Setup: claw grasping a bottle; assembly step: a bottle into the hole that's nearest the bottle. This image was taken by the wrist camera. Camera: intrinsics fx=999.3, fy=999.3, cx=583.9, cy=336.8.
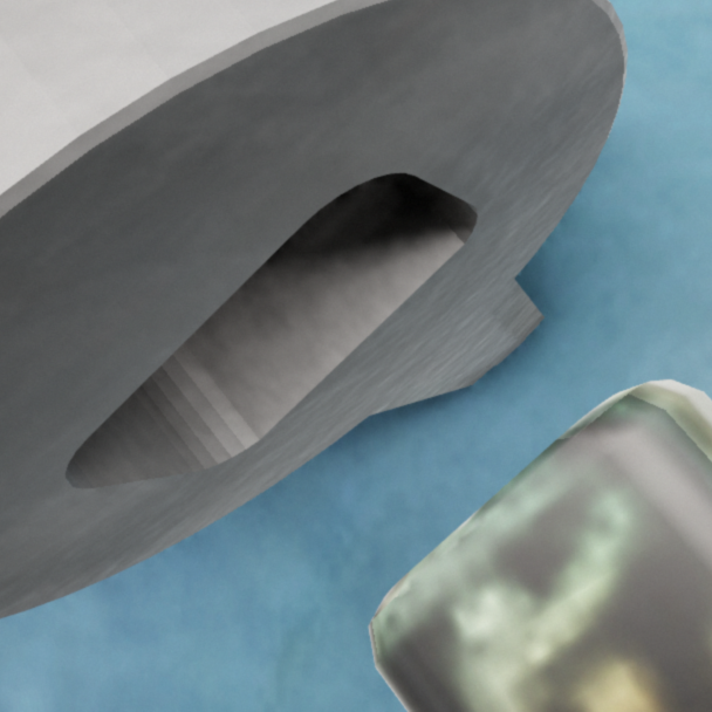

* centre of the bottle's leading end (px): (523, 489)
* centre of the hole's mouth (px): (289, 339)
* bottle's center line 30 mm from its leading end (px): (691, 693)
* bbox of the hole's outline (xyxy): [26, 155, 493, 499]
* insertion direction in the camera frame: [-0.65, -0.74, 0.17]
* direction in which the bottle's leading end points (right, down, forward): [-0.64, -0.74, 0.17]
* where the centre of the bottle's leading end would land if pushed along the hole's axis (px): (358, 291)
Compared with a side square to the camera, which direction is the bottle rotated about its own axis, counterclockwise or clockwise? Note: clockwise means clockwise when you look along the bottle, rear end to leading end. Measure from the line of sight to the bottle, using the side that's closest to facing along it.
counterclockwise
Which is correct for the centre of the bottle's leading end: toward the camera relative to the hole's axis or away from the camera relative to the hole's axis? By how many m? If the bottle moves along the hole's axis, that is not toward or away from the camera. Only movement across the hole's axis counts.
away, 0.0014 m
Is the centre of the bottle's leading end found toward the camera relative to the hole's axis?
no
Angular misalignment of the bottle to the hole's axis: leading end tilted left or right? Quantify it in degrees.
0 degrees
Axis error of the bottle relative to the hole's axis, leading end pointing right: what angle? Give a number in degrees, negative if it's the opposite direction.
0
